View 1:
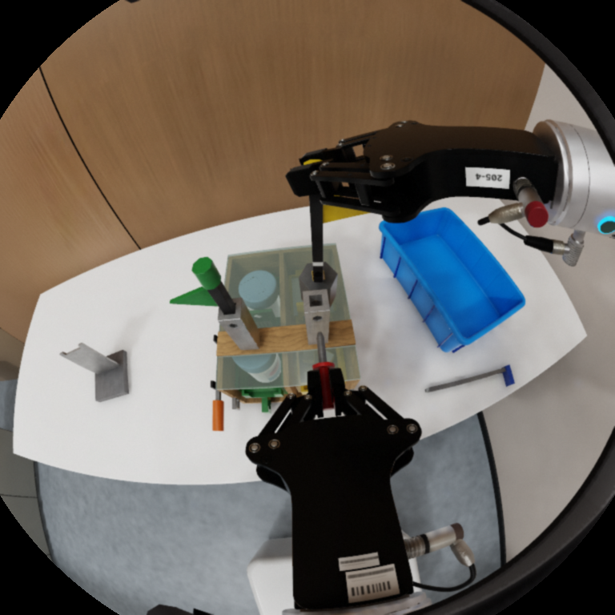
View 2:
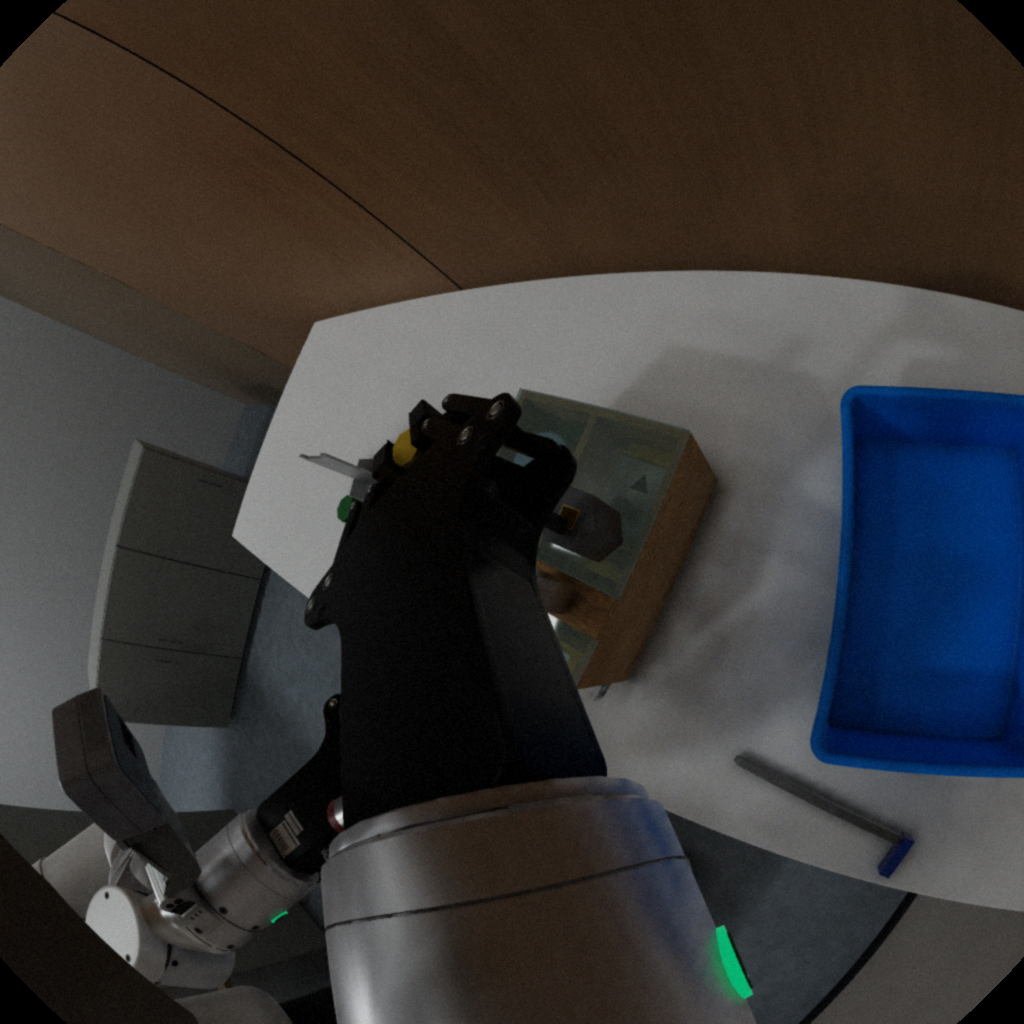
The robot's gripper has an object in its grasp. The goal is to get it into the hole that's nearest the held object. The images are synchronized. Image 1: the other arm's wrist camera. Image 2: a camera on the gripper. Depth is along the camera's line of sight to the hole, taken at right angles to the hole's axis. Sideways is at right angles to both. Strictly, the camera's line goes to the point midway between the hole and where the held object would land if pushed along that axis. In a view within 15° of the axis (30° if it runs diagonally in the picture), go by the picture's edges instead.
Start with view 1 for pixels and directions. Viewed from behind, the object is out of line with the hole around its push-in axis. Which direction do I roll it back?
Counterclockwise
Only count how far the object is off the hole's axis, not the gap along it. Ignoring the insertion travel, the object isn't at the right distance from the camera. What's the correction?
Move it farther from the camera.
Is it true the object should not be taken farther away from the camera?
No
